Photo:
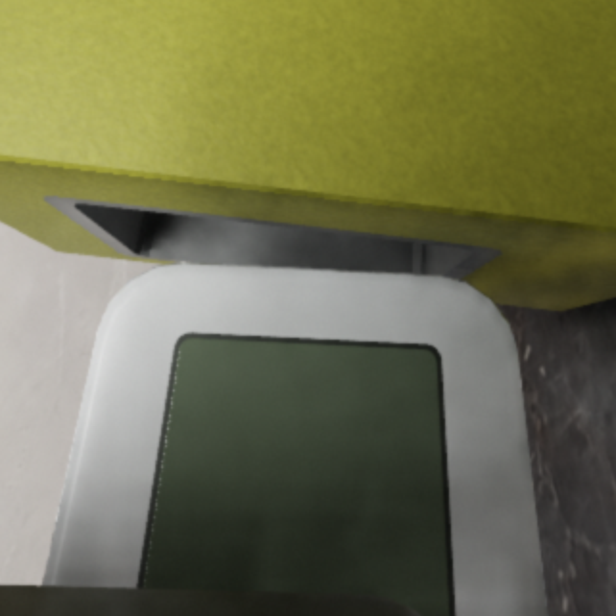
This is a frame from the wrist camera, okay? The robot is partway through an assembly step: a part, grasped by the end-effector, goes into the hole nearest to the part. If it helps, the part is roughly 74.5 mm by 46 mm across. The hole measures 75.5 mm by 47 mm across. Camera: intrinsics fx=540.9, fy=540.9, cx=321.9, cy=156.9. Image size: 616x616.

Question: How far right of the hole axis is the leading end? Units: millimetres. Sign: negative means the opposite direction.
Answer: 8.4
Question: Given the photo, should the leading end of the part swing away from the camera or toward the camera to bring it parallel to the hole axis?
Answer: toward
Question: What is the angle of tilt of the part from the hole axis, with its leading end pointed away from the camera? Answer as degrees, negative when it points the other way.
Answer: 4
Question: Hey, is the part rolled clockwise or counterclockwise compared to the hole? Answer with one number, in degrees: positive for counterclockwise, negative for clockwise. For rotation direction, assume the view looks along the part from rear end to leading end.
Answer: 0
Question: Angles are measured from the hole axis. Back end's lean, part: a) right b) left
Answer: a
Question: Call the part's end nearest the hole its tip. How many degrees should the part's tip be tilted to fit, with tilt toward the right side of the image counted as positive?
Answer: 4°
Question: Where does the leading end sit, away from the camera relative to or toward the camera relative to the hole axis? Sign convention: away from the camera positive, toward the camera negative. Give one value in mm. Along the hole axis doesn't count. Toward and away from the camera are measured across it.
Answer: 1.6
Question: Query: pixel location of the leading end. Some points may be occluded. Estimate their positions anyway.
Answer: (310, 292)
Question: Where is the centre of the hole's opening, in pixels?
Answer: (277, 253)
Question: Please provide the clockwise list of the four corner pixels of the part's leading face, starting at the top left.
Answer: (149, 256), (474, 273), (424, 317), (192, 305)
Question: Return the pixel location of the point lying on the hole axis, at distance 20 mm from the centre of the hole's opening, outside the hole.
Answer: (263, 347)
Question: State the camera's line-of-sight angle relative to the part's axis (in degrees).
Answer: 77°
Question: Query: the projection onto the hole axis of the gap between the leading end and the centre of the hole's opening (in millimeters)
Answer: 7.3 mm
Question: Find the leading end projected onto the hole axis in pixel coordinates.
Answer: (272, 286)
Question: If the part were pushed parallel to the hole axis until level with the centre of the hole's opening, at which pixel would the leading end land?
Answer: (314, 259)
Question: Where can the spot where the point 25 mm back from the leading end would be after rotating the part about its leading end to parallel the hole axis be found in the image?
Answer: (295, 416)
